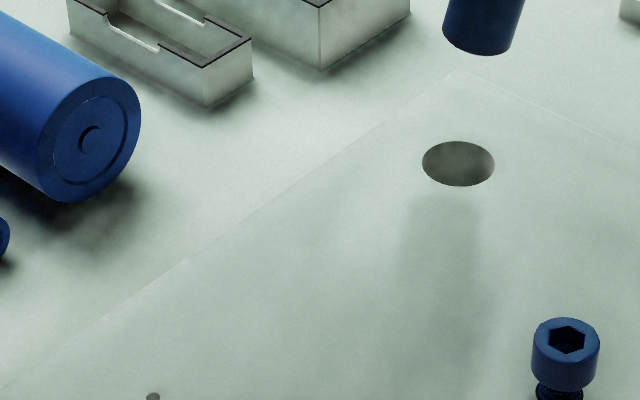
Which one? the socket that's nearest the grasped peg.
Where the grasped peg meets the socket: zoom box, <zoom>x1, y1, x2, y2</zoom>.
<zoom>300, 0, 620, 320</zoom>
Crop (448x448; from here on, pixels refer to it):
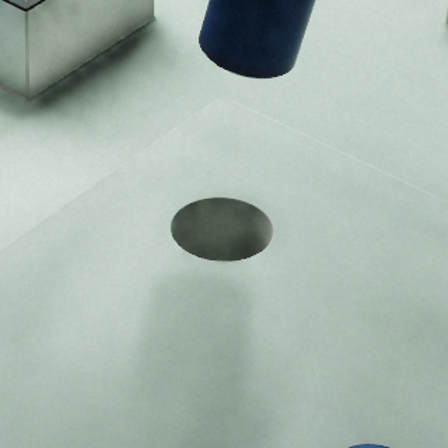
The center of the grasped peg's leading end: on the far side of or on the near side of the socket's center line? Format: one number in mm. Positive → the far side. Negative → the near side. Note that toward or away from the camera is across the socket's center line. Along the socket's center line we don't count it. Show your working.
Lower end at [246, 51], socket at [222, 228]
Gap along the axis ≈ 31.4 mm
Pushed straight in, it lands at [235, 209]
Its miss has a component of 20.1 px to the far side
Scale that way ≈ 3.7 px/mm
Offset = 20.1 / 3.7 = 5.4 mm
Answer: 5.4
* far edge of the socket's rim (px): [224, 197]
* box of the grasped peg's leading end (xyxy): [198, 23, 295, 80]
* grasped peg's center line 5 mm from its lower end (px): [254, 25]
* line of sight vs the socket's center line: 52°
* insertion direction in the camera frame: [0.01, 0.77, 0.64]
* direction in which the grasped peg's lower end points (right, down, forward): [-0.18, 0.75, 0.63]
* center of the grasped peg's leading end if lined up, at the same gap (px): [231, 70]
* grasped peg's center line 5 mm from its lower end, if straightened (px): [248, 24]
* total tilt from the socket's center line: 11°
